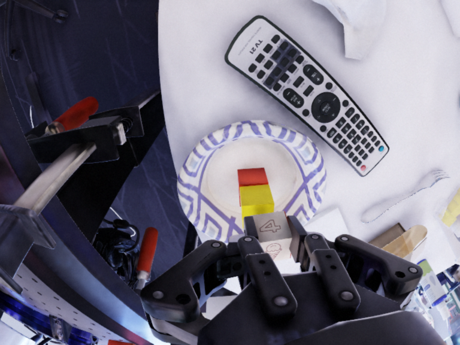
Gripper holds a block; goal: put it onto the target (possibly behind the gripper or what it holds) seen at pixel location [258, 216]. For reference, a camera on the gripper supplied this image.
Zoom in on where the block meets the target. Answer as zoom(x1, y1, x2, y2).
zoom(210, 190, 310, 290)
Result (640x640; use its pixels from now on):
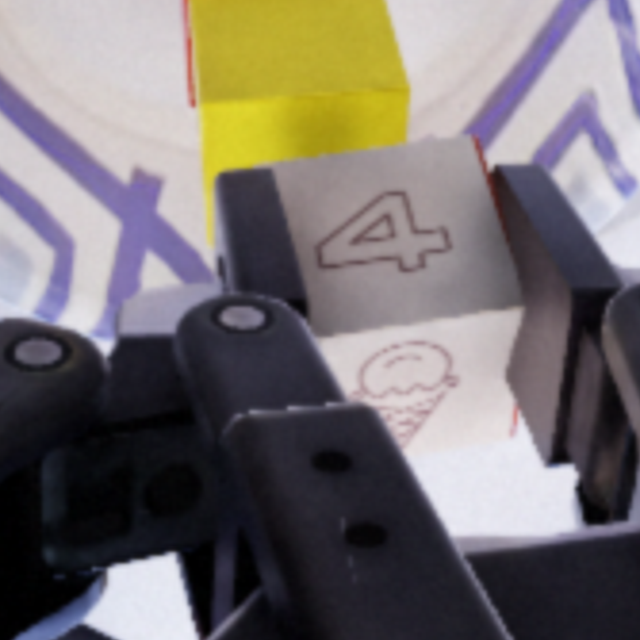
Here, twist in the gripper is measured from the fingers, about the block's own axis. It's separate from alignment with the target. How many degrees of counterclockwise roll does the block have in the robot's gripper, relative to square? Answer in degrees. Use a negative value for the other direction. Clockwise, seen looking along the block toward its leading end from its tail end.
7.7
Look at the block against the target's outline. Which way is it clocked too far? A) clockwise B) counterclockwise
B
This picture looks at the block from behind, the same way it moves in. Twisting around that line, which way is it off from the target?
Counterclockwise.
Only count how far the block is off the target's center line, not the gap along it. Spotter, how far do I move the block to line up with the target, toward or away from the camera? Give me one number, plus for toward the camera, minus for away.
-3.7 mm
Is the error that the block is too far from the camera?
No
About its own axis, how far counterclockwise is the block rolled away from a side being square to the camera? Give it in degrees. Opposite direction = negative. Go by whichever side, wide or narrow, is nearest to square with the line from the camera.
-7.6
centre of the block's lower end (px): [364, 222]
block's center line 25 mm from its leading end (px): [396, 371]
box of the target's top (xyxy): [199, 86, 412, 251]
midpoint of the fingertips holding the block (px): [374, 232]
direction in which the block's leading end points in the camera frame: [-0.04, -0.55, 0.84]
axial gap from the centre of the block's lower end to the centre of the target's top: 14.9 mm
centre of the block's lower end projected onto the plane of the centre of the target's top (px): [348, 145]
